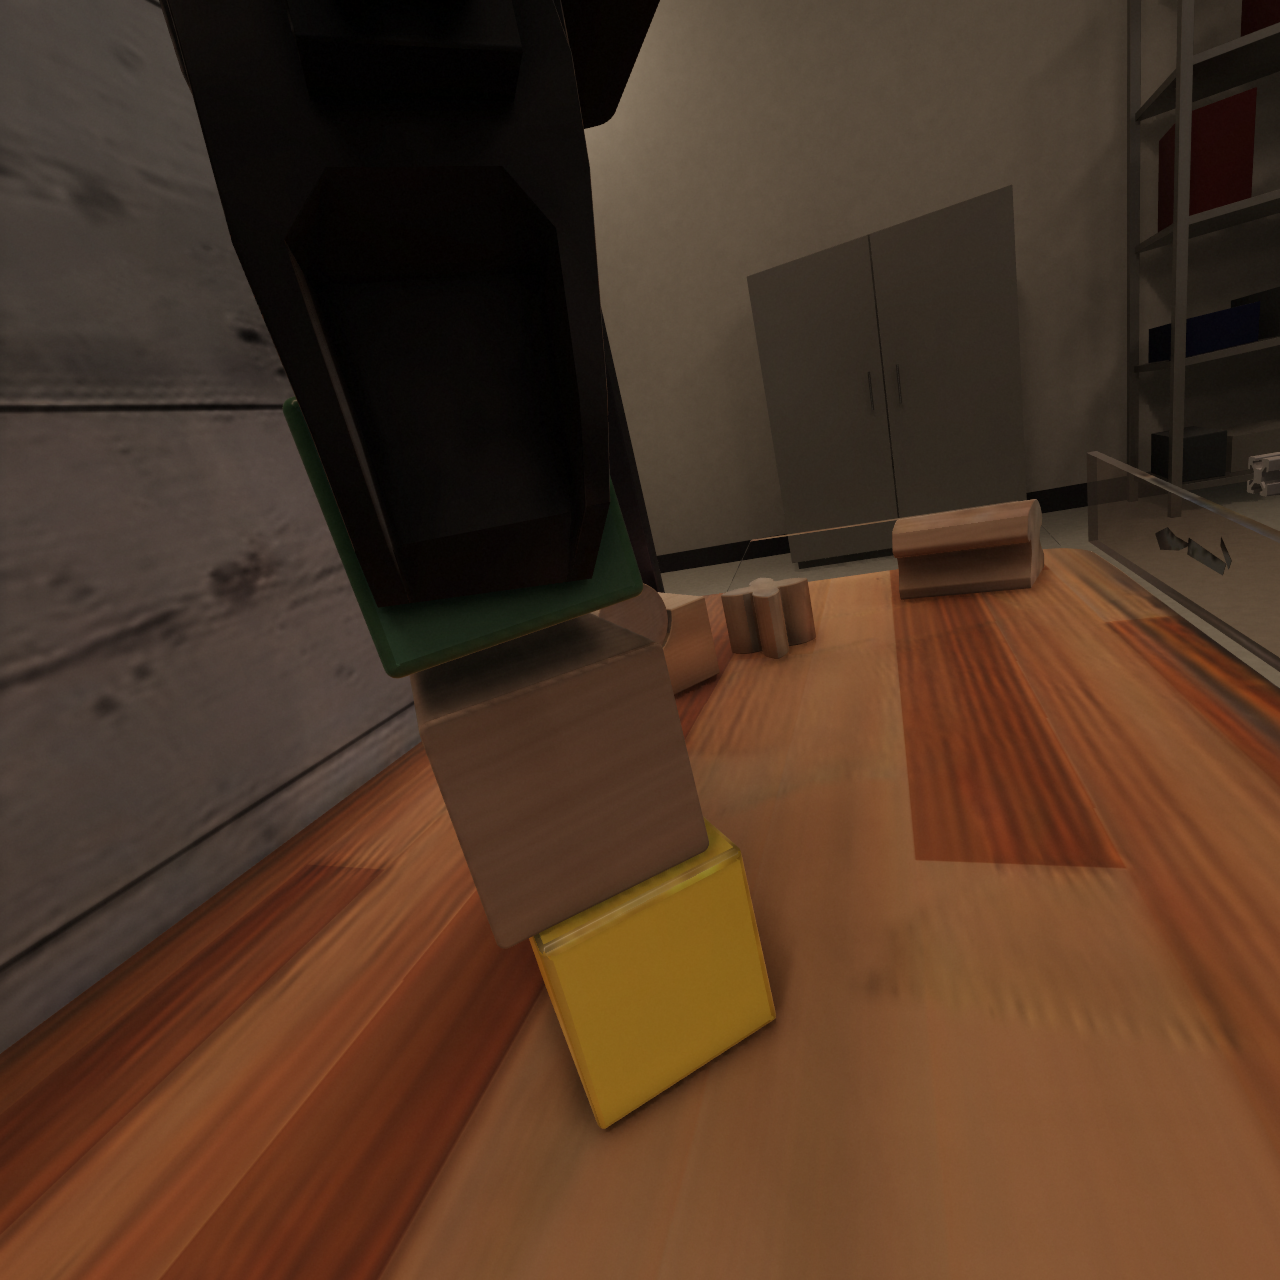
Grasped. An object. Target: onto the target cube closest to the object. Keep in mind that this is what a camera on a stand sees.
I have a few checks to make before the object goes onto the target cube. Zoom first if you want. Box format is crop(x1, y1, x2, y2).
crop(310, 490, 800, 980)
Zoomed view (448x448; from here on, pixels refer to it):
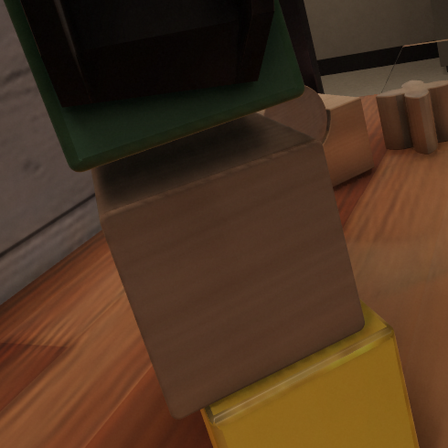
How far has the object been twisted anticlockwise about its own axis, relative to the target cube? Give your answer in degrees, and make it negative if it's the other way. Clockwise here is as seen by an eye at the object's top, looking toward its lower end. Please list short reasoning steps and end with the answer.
Across its lower end, its midline runs from (79, 162) to (278, 94)
Matched to the target cube, that would run from (79, 162) to (277, 94)
So it's rolled about 2° clockwise
So: -2
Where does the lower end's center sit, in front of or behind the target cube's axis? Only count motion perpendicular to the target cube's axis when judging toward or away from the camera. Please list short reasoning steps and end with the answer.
Lower end at (183, 126), target cube at (192, 149)
Gap along the axis ≈ 4.0 mm
Pushed straight on, it lands at (192, 153)
Its miss has a component of 3.4 px toward the viewer
Scale that way ≈ 1.75 px/mm
Offset = 3.4 / 1.75 = 1.9 mm
So: In front
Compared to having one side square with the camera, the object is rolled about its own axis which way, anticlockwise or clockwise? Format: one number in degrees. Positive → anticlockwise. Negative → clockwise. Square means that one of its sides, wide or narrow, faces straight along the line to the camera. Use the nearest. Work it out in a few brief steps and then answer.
Across its lower end, its midline runs from (79, 162) to (278, 94)
Square to the camera, that would run from (80, 161) to (280, 95)
So it's rolled about 5° anticlockwise
So: 5
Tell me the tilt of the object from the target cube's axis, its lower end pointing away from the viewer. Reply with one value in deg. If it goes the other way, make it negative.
-7
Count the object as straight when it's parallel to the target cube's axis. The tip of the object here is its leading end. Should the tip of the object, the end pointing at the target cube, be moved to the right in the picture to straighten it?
No
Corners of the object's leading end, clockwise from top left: (84, 151), (254, 95), (311, 94), (71, 177)
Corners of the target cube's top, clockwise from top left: (87, 159), (252, 107), (322, 137), (95, 216)
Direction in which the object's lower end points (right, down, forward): [0.29, 0.94, 0.17]
